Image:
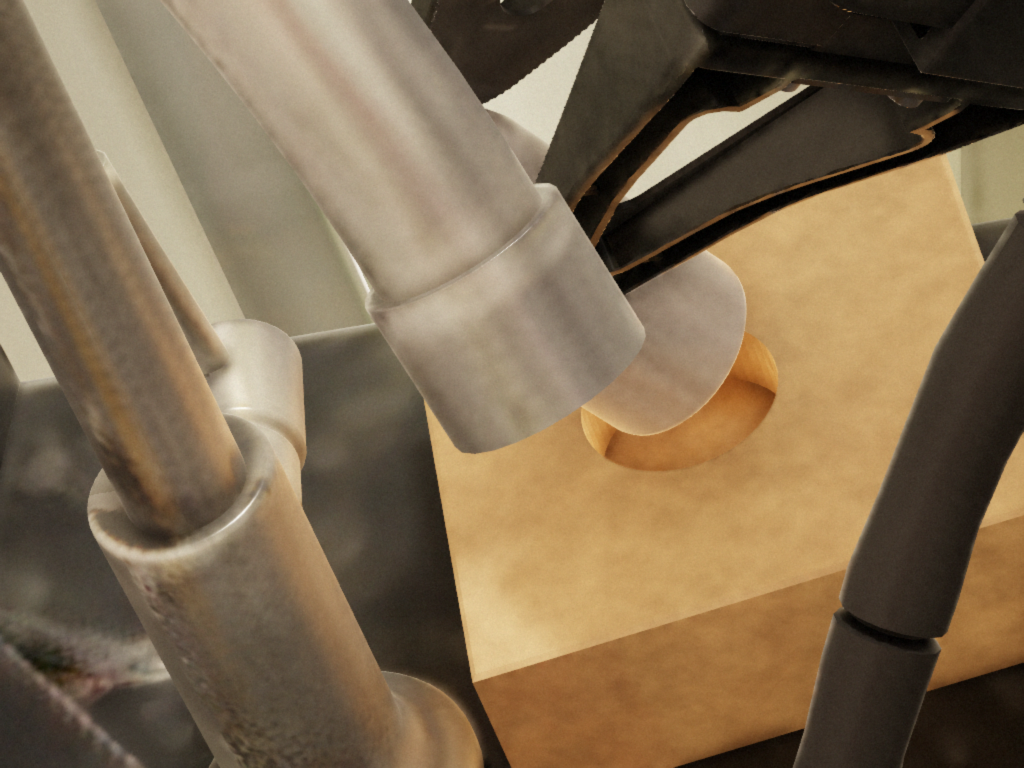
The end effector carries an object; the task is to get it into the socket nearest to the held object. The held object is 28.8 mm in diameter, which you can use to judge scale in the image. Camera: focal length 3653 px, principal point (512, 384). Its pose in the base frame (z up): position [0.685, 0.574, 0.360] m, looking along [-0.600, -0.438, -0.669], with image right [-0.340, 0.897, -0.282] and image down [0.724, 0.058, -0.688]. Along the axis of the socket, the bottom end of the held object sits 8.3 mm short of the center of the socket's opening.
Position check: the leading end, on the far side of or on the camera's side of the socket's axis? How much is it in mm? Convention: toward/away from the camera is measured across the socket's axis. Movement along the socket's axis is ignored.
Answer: 0 mm

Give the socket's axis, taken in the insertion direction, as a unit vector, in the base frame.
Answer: [0.00, 0.00, -1.00]

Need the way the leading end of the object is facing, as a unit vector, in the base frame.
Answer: [-0.28, 0.39, -0.88]

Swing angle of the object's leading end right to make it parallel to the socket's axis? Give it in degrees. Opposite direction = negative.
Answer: -29

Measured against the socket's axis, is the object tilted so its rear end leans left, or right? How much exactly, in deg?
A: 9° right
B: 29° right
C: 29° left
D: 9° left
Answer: C

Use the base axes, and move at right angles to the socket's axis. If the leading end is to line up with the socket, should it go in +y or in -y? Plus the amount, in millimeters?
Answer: -y, 2 mm

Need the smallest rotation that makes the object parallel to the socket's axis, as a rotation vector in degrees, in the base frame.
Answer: [-23, -17, 0]

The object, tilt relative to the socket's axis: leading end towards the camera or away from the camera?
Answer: away

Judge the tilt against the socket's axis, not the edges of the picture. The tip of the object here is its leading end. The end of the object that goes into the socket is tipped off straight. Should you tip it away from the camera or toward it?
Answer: toward

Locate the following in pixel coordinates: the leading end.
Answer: (677, 350)

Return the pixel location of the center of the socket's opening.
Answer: (678, 395)

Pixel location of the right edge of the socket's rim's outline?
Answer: (774, 360)

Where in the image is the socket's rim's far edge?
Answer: (655, 331)

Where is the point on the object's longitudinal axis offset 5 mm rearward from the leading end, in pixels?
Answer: (654, 335)

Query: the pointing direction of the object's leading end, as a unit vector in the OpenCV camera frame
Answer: [0.69, 0.42, 0.58]

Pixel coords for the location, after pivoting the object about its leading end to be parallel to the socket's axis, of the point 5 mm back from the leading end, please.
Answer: (668, 326)

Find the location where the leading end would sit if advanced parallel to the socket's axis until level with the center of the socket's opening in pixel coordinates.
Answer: (691, 389)
